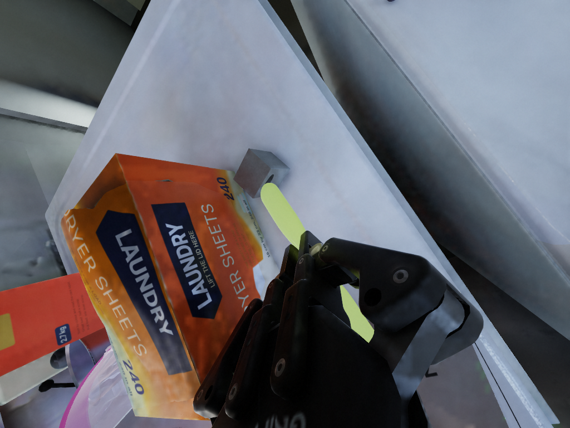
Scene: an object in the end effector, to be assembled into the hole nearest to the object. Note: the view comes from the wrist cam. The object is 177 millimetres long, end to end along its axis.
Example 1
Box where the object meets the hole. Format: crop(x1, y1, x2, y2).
crop(230, 140, 340, 250)
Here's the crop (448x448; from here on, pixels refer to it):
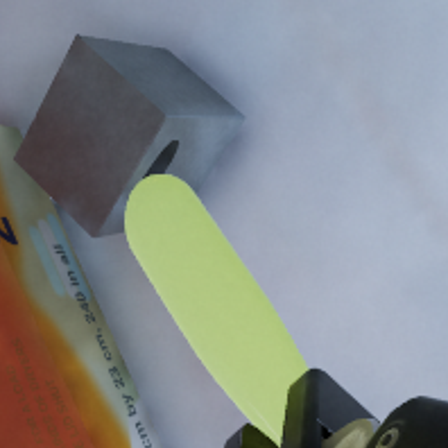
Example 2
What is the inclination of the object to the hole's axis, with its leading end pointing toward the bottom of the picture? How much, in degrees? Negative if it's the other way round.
-12
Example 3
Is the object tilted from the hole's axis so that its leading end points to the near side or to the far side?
Far side
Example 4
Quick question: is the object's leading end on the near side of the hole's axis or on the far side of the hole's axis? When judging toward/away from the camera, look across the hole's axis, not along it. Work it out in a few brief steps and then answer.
Leading end at (138, 185), hole at (152, 178)
Gap along the axis ≈ 1.7 mm
Pushed straight in, it lands at (133, 180)
Its miss has a component of 11.9 px to the near side
Scale that way ≈ 1.75 px/mm
Offset = 11.9 / 1.75 = 6.8 mm
Final answer: Near side
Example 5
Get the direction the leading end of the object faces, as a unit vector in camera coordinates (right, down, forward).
[-0.52, -0.80, 0.31]
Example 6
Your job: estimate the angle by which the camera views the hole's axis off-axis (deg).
66
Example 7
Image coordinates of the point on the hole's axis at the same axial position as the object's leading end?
(157, 182)
